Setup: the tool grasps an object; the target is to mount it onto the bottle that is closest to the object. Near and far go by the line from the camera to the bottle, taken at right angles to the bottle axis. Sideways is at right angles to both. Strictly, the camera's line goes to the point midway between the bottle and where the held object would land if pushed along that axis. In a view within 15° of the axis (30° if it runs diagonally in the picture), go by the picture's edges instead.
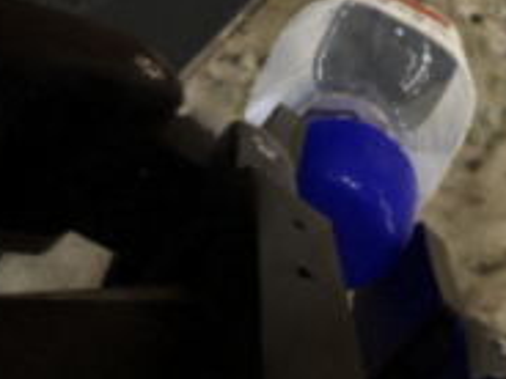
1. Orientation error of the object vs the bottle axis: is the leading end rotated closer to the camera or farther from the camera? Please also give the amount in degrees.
16° closer

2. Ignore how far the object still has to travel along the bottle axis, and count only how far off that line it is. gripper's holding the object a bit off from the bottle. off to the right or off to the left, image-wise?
to the right

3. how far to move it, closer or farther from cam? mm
farther, 2.4 mm
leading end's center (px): (346, 178)
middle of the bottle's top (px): (330, 161)
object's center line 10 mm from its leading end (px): (335, 205)
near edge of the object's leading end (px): (374, 122)
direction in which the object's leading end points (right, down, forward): [0.21, -0.35, 0.91]
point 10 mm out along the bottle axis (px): (323, 174)
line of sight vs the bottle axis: 18°
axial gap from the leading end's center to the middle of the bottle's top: 13.1 mm
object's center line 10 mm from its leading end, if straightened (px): (340, 194)
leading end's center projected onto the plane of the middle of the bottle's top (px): (353, 161)
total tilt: 16°
